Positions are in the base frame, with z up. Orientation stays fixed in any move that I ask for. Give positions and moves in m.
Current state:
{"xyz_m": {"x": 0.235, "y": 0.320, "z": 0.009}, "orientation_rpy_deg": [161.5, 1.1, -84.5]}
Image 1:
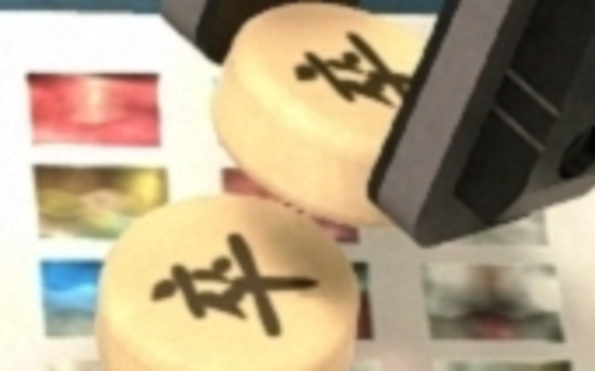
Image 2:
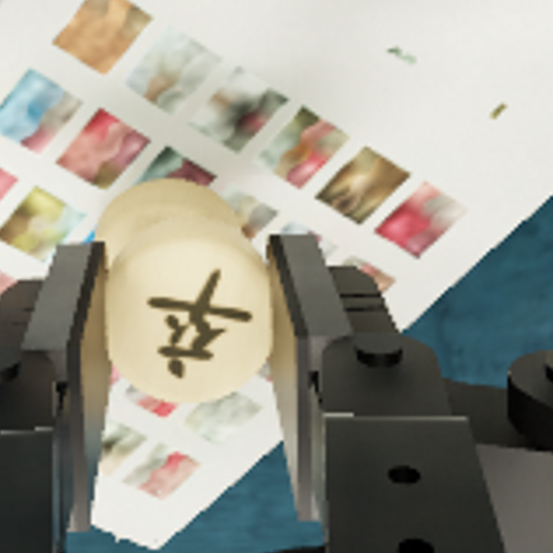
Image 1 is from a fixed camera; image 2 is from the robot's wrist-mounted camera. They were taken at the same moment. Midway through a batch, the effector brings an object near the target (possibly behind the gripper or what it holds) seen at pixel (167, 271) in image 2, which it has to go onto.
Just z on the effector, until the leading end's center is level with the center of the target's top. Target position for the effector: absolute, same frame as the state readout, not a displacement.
{"x": 0.235, "y": 0.320, "z": -0.006}
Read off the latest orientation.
[161.5, 1.1, -84.5]
